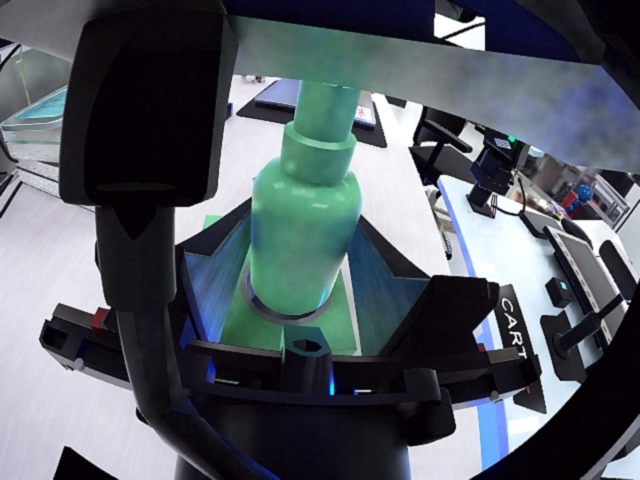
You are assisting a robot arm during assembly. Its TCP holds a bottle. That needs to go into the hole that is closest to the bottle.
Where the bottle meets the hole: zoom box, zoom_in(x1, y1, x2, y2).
zoom_in(140, 0, 530, 390)
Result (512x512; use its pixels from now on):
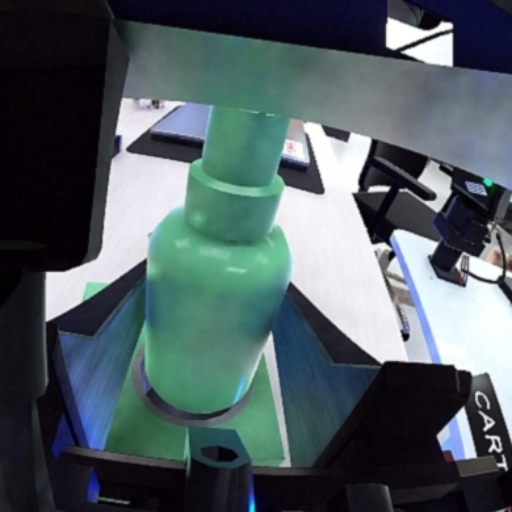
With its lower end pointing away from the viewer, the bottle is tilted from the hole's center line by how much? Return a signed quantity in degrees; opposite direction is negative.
0
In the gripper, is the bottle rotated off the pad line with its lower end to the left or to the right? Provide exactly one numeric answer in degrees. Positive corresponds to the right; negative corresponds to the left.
-1
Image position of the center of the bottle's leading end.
x=198, y=369
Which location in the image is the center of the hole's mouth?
x=193, y=372
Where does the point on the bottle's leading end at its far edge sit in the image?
x=205, y=331
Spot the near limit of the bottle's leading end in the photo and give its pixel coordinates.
x=190, y=414
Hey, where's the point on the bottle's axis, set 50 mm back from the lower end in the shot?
x=215, y=283
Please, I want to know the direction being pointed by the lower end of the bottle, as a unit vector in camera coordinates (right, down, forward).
[-0.19, 0.70, 0.69]
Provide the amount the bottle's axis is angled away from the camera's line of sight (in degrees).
37°
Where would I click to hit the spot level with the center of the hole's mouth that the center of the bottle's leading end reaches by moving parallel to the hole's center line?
x=197, y=372
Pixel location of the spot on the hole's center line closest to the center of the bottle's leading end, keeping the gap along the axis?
x=193, y=369
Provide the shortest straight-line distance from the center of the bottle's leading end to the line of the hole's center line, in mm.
2.1 mm
